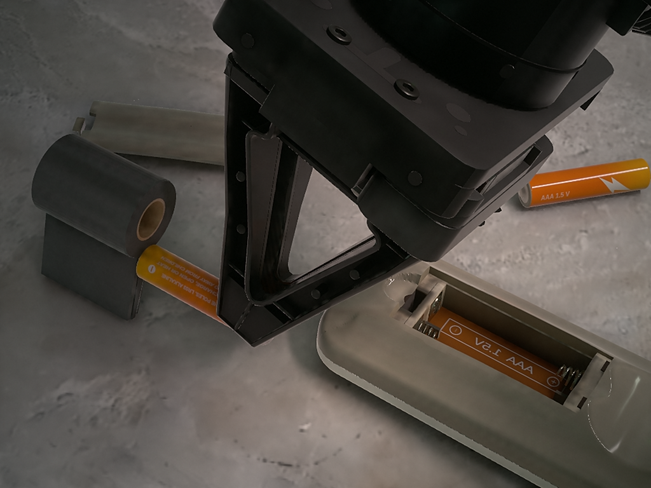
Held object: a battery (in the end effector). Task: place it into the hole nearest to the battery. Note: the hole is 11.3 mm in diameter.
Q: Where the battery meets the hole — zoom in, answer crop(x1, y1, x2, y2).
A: crop(70, 170, 240, 340)
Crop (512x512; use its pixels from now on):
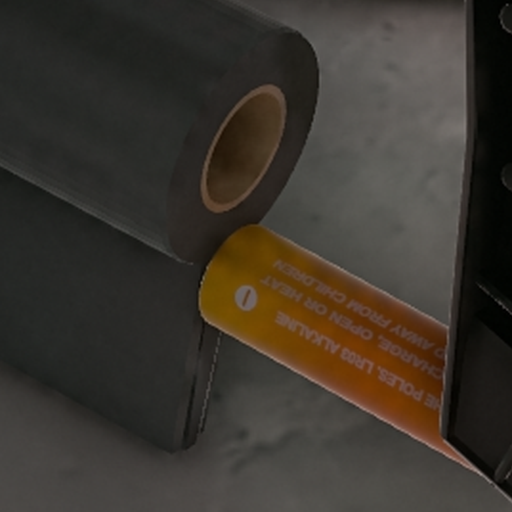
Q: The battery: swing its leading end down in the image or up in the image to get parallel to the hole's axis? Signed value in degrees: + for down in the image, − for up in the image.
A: 0.7
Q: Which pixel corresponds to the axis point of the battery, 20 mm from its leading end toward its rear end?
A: (399, 364)
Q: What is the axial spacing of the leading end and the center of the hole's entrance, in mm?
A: 1 mm
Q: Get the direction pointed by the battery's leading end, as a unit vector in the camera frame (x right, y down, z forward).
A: [-0.83, -0.42, 0.36]
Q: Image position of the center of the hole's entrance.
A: (244, 148)
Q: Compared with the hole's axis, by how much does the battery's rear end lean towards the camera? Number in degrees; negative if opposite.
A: 2.3
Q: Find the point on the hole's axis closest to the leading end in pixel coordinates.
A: (253, 153)
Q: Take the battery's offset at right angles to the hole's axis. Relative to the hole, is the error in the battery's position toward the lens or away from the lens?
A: Away from the lens
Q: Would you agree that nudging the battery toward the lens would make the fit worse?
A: No
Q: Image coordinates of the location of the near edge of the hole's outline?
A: (219, 135)
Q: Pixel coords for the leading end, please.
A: (228, 270)
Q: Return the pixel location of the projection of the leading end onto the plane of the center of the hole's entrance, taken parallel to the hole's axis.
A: (219, 265)
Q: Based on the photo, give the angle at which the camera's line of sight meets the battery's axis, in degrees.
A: 62.5°
